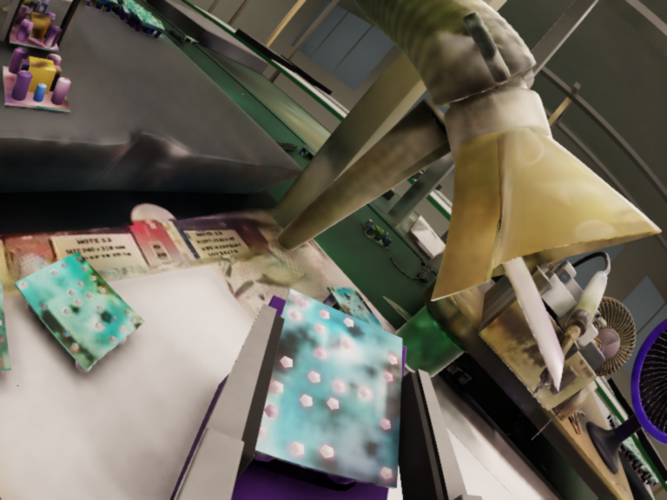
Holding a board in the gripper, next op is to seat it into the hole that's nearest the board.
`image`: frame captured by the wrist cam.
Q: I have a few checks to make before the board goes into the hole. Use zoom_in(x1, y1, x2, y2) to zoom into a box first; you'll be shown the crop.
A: zoom_in(180, 260, 420, 500)
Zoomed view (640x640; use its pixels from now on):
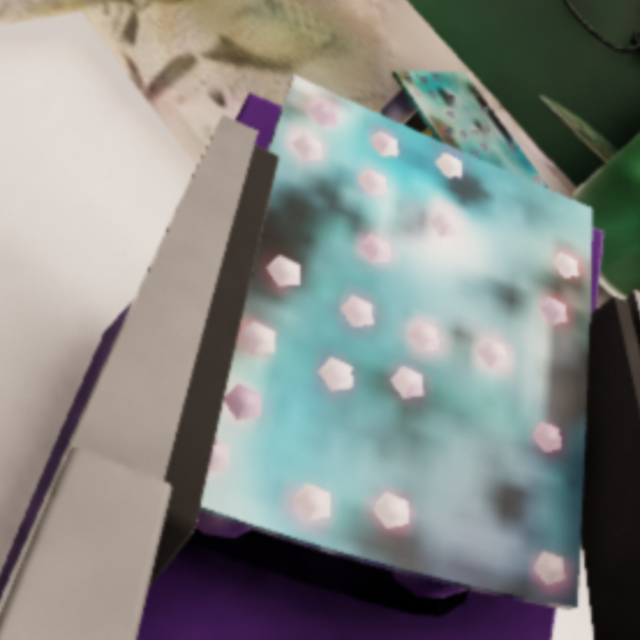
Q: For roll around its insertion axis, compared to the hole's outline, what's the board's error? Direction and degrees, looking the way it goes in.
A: Counterclockwise 4°
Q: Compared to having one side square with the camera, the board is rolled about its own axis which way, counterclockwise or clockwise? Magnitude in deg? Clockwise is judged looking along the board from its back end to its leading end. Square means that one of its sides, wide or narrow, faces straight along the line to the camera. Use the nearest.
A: Counterclockwise, 32 deg
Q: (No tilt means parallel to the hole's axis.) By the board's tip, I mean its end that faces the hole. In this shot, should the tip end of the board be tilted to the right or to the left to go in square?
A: It should be tilted to the right.
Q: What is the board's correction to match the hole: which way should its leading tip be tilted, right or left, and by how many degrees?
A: Right, 8 degrees
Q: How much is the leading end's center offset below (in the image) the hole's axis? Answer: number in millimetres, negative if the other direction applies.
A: -0.2
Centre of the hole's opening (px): [362, 399]
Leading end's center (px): [355, 385]
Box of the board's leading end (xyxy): [158, 176, 500, 611]
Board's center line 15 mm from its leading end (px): [413, 336]
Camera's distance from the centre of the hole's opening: 11.5 cm
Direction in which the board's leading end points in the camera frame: [-0.45, 0.67, 0.59]
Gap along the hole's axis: 3.2 mm
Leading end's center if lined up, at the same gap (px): [369, 388]
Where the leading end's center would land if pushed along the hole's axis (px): [348, 395]
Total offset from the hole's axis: 1.7 mm
